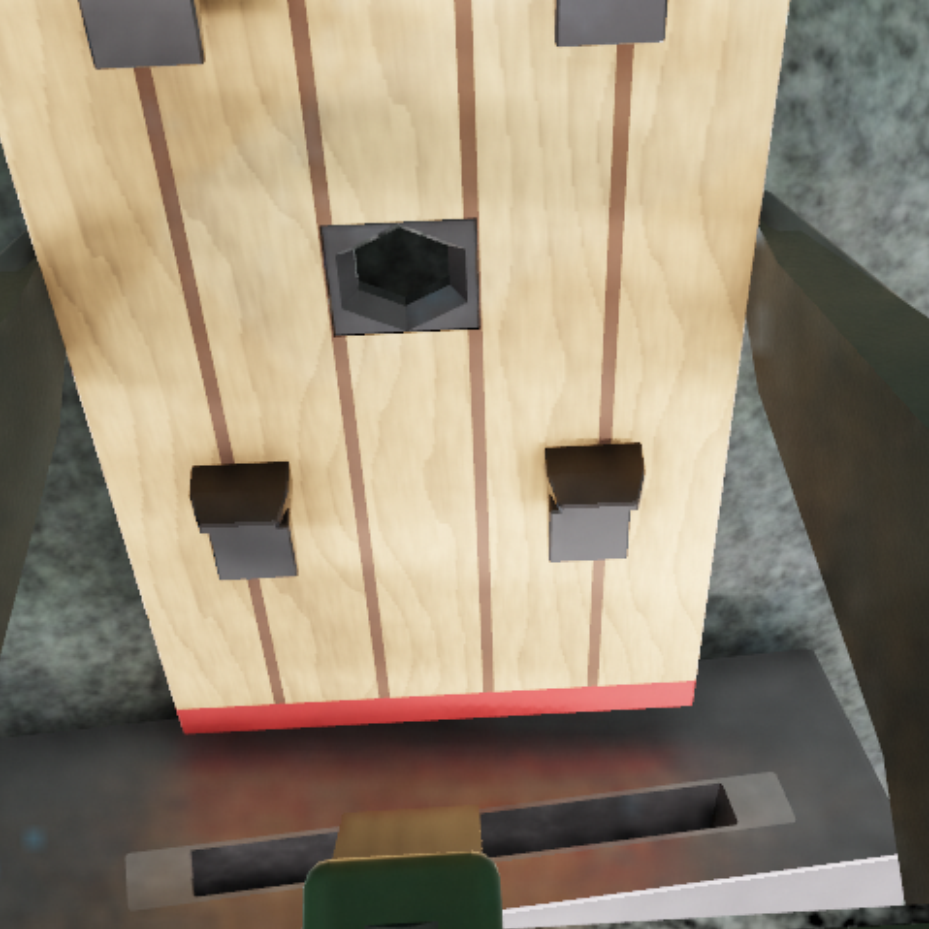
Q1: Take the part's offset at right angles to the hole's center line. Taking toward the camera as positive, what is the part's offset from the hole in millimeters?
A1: -19.0 mm

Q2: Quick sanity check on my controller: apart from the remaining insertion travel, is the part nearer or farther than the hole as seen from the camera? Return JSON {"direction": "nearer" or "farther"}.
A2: {"direction": "farther"}

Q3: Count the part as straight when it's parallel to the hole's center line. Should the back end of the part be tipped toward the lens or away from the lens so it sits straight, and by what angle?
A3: Away from the lens, 12°

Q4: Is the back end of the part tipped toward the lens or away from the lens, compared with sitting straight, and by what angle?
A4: Toward the lens, 12°

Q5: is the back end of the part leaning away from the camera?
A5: no

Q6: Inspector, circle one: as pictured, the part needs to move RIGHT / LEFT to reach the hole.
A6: Right

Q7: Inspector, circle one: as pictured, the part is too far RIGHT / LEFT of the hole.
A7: Left

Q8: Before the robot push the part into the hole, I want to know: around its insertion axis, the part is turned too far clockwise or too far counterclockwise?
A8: Too far clockwise

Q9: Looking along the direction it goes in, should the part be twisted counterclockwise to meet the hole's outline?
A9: Yes.

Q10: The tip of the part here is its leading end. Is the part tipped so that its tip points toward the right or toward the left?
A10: Its tip points toward the right.

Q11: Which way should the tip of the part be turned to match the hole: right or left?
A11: Left

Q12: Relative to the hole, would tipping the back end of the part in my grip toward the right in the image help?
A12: Yes
